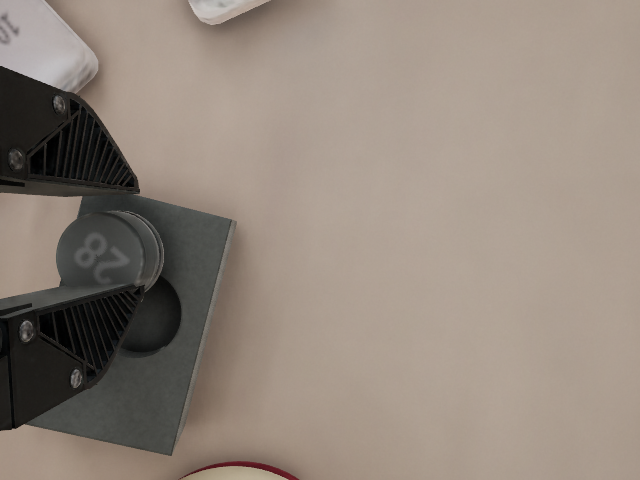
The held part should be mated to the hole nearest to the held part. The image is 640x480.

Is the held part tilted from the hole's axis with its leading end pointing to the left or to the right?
Right

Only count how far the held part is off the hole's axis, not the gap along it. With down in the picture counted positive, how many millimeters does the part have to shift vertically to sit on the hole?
21.4 mm

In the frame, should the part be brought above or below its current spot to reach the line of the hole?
Below
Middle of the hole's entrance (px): [135, 313]
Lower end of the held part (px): [121, 255]
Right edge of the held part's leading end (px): [164, 255]
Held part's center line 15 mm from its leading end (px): [101, 257]
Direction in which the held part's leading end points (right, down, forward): [0.07, -0.03, 1.00]

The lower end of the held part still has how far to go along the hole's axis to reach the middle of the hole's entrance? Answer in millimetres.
Unclear from nearly end-on: about 0 to 23 mm. A look from the side would help.
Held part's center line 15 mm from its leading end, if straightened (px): [109, 256]
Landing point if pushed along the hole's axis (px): [127, 254]
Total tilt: 9.0°
